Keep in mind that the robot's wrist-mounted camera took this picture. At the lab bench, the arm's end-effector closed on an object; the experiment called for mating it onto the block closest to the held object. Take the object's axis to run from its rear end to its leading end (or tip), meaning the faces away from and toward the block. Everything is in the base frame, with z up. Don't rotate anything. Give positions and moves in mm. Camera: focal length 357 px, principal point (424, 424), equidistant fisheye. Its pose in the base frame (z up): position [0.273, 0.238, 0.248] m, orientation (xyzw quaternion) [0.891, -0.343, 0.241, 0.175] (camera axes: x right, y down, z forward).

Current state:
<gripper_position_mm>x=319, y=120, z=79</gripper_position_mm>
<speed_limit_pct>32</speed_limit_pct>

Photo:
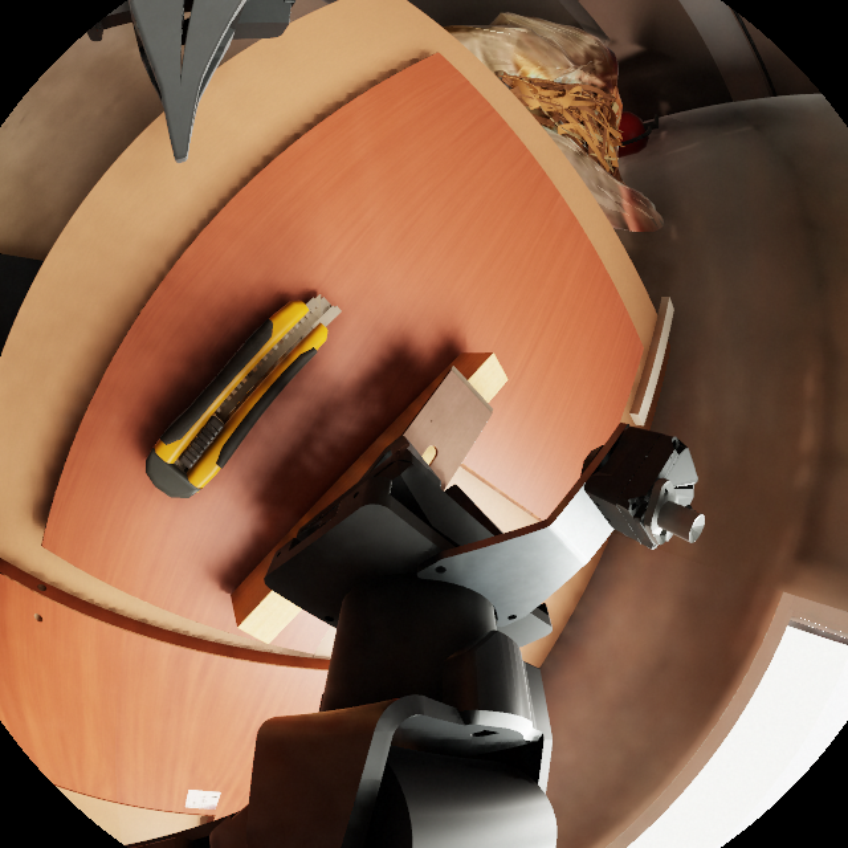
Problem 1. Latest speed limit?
32%

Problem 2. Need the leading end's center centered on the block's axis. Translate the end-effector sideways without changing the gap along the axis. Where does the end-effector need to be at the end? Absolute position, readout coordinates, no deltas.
x=309, y=113, z=79
